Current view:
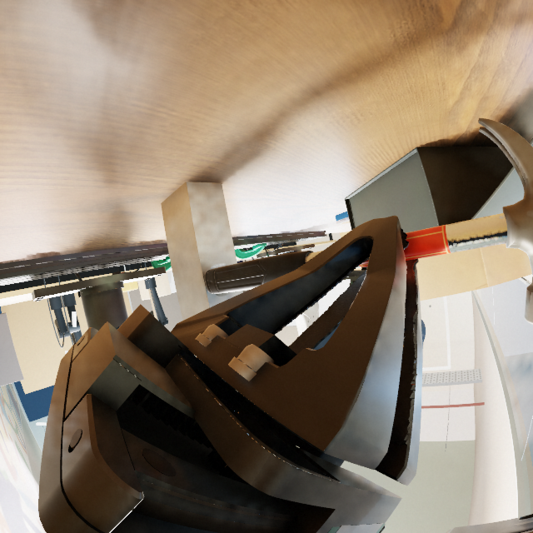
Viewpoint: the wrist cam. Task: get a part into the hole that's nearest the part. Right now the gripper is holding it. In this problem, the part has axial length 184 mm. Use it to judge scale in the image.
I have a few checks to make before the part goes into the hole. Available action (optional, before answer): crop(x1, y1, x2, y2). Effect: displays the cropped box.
crop(180, 230, 280, 330)
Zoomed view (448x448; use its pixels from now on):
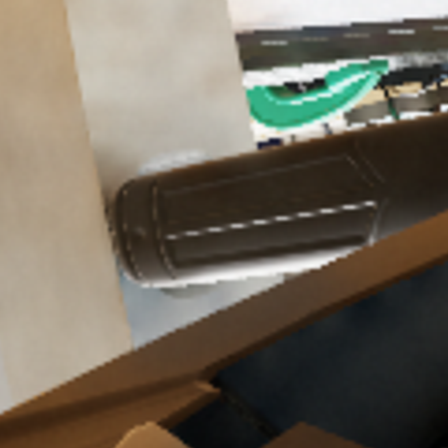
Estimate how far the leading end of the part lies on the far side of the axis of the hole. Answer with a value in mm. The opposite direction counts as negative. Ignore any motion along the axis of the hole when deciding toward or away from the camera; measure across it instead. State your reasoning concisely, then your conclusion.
Leading end at (138, 233), hole at (187, 223)
Gap along the axis ≈ 0.1 mm
Pushed straight in, it lands at (137, 233)
Its miss has a component of 51.0 px nearer to the camera
Scale that way ≈ 5.68 px/mm
Offset = 51.0 / 5.68 = 9.0 mm
Final answer: -9.0
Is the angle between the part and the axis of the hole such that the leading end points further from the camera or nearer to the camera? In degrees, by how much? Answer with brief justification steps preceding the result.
If it were straight, the part would be seen about 32° from end-on
It's seen about 33° from end-on
Its rear end leans 33 - 32 = 1° further from the camera, so its leading end points nearer to the camera
Final answer: Nearer, 1 deg
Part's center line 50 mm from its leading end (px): (371, 192)
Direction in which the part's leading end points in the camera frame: [-0.69, 0.14, 0.71]
